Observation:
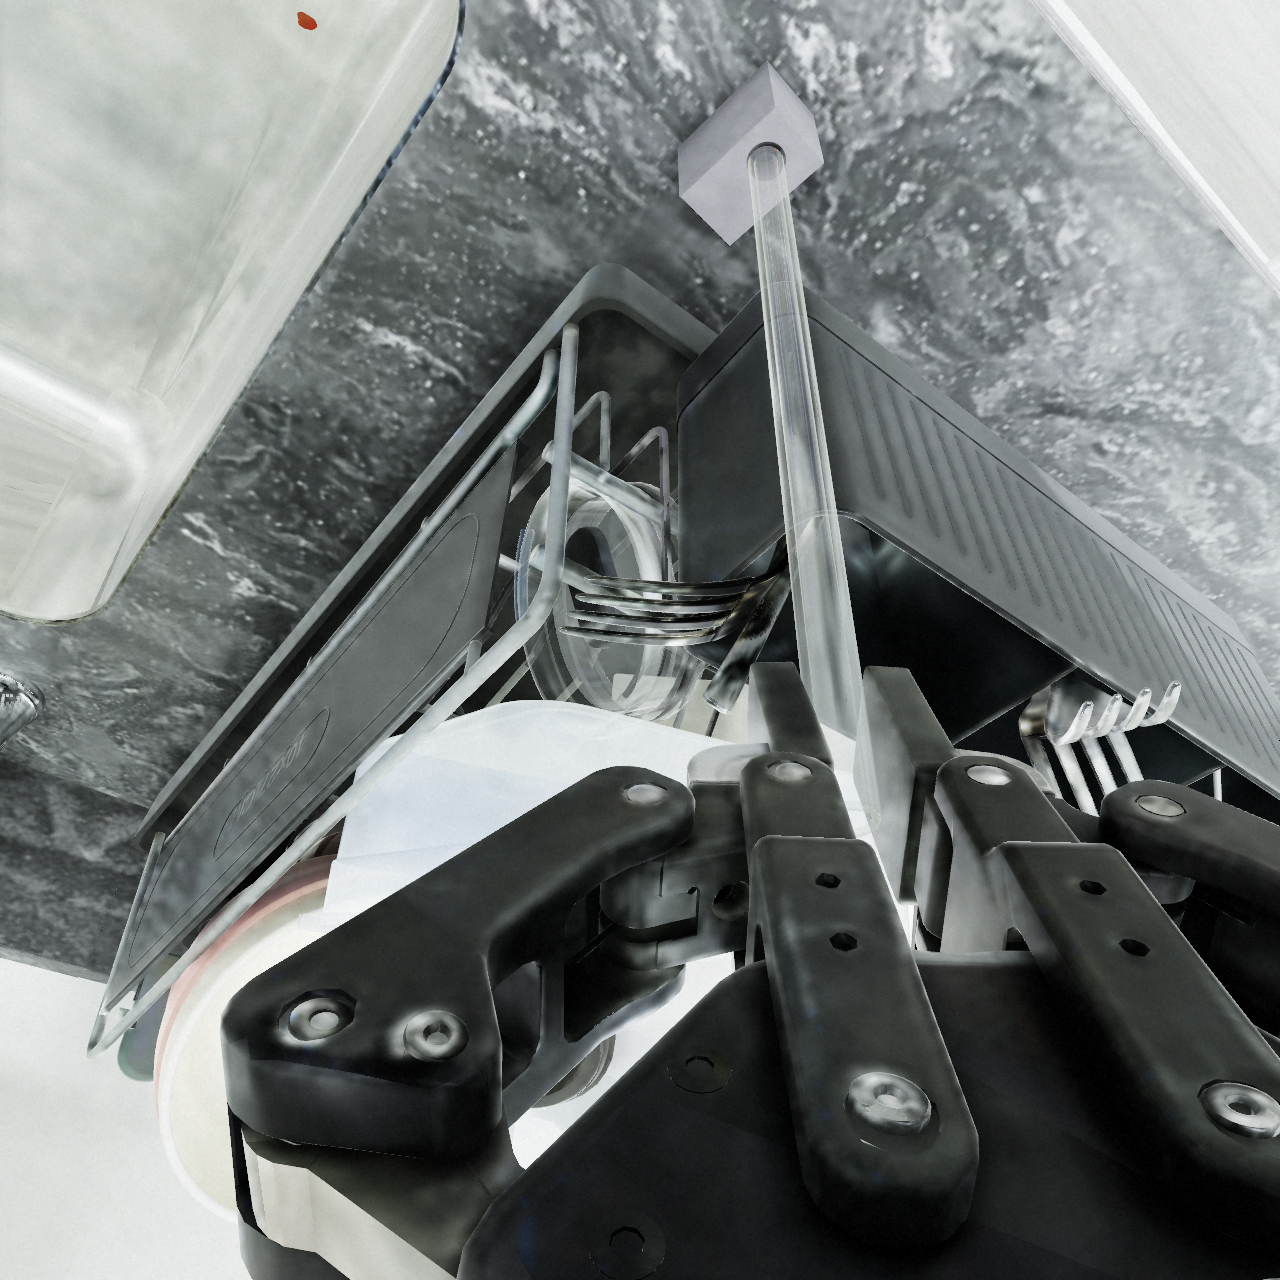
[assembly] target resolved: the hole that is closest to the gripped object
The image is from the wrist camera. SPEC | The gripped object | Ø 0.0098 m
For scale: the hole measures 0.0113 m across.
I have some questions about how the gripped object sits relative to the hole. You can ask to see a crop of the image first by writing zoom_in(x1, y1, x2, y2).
zoom_in(660, 100, 840, 280)
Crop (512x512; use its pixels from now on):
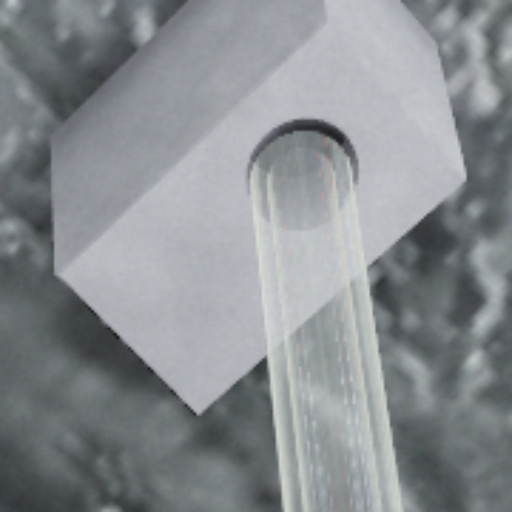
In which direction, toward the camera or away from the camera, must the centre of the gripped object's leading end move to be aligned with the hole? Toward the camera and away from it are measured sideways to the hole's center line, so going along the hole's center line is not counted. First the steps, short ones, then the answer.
Leading end at (300, 181), hole at (302, 175)
Gap along the axis ≈ 10.4 mm
Pushed straight in, it lands at (293, 133)
Its miss has a component of 42.5 px toward the camera
Scale that way ≈ 9.89 px/mm
Offset = 42.5 / 9.89 = 4.3 mm
Answer: away
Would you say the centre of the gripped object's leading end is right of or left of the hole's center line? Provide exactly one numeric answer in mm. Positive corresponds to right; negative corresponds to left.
-0.3
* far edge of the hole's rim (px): (310, 229)
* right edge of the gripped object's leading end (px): (351, 170)
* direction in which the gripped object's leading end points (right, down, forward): [0.02, -0.77, 0.64]
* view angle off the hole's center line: 25°
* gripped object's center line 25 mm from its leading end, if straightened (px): (319, 306)
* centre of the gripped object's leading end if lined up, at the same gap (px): (309, 223)
